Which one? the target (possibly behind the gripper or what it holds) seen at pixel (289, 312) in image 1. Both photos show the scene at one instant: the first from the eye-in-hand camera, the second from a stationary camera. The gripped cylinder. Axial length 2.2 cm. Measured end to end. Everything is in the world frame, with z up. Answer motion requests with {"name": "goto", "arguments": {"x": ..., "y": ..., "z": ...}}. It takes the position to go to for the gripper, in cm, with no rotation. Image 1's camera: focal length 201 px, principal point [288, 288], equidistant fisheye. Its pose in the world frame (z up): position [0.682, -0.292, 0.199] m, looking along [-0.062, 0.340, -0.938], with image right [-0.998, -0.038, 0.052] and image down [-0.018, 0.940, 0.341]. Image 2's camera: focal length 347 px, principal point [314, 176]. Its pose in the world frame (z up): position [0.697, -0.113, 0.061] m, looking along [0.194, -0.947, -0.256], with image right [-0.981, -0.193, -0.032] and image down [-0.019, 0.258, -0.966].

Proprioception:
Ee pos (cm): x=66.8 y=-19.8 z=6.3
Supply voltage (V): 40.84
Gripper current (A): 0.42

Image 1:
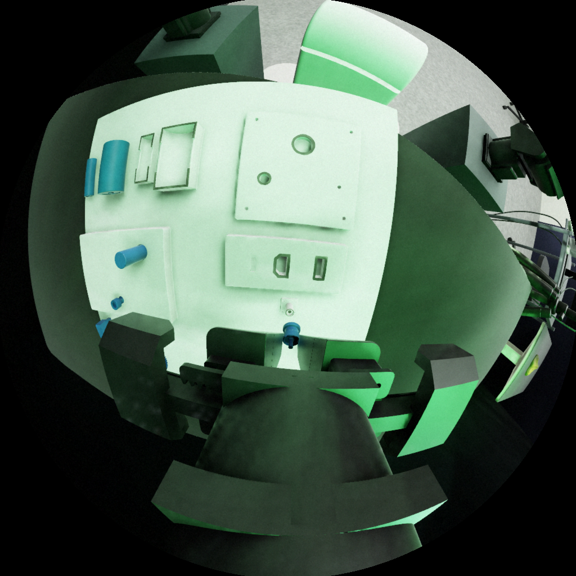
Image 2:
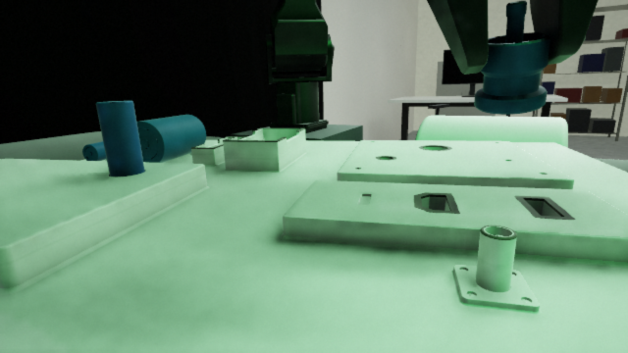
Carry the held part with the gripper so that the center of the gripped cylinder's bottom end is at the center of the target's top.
{"name": "goto", "arguments": {"x": 66.8, "y": -19.6, "z": 3.2}}
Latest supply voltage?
40.84 V
